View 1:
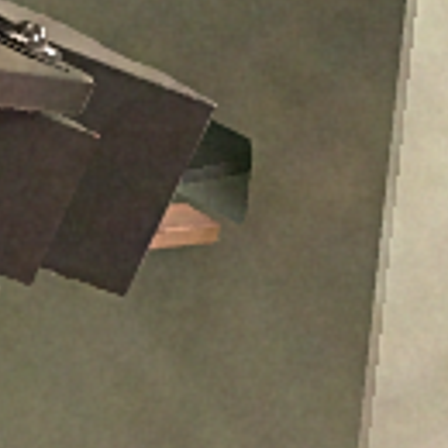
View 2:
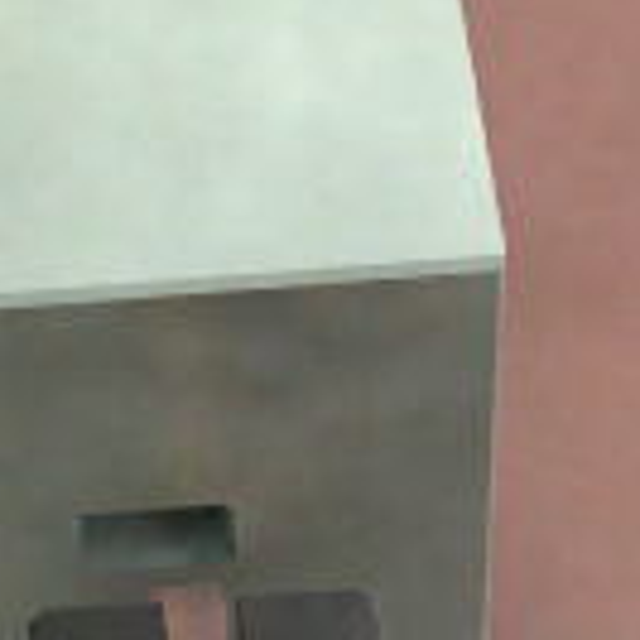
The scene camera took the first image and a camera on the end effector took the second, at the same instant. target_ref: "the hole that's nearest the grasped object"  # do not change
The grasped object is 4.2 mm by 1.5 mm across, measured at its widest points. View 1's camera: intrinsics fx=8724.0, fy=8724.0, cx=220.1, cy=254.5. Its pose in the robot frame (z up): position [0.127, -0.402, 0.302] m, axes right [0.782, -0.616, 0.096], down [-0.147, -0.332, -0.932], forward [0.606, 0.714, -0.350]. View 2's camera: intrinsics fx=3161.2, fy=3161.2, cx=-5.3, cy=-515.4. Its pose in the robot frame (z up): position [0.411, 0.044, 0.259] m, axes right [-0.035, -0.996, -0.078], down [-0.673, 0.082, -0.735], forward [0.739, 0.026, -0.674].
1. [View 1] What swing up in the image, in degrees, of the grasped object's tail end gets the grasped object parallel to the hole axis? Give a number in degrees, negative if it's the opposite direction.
-3
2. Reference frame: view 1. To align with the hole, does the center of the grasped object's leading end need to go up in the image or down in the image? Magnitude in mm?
Up, 4 mm
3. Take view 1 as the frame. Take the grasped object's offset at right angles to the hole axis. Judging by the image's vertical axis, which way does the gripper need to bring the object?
Up
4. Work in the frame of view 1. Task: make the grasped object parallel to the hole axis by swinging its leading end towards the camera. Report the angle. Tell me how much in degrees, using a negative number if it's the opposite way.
2
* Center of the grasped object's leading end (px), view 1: (202, 222)
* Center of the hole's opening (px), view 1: (209, 163)
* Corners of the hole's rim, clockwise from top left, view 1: (173, 99), (253, 140), (245, 227), (165, 185)
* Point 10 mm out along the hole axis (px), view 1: (98, 183)
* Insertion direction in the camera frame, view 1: [0.78, -0.15, 0.61]
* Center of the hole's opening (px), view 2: (154, 539)
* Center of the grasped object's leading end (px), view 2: (185, 592)
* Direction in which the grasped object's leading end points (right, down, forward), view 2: [-0.03, -0.62, 0.78]
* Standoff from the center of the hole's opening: 1 mm
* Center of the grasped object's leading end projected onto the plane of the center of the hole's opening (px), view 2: (183, 570)
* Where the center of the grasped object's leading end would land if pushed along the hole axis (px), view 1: (217, 219)
